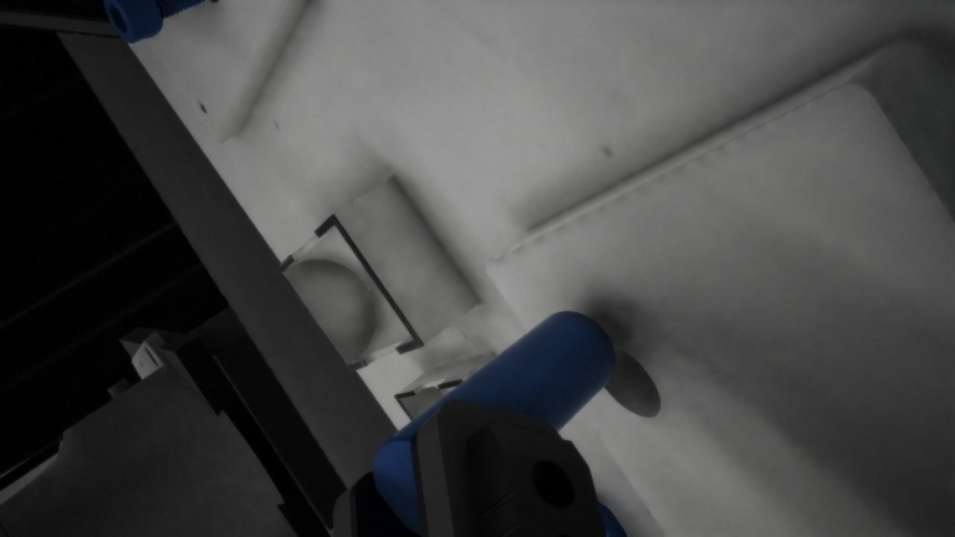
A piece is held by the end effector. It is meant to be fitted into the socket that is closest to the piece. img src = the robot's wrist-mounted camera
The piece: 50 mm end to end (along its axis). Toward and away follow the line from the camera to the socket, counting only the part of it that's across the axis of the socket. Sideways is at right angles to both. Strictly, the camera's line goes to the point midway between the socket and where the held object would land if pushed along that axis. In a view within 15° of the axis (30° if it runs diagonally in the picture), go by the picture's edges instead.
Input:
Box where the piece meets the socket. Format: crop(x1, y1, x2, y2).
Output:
crop(360, 120, 720, 480)
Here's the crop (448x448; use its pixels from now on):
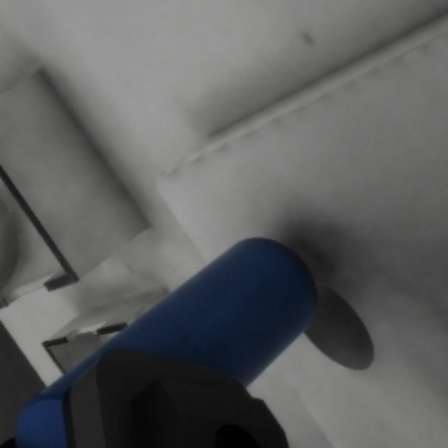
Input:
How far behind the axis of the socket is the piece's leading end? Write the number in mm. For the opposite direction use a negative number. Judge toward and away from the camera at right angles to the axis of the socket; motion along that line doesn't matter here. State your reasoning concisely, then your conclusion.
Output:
Leading end at (268, 287), socket at (329, 324)
Gap along the axis ≈ 7.1 mm
Pushed straight in, it lands at (301, 260)
Its miss has a component of 21.3 px toward the viewer
Scale that way ≈ 3.21 px/mm
Offset = 21.3 / 3.21 = 6.6 mm
Answer: -6.6
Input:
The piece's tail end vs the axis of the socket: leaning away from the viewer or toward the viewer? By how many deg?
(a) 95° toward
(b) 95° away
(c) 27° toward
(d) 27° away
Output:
c
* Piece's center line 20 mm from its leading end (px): (202, 345)
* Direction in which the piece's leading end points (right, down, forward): [0.52, -0.31, 0.80]
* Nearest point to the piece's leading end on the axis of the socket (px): (297, 352)
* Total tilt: 27°
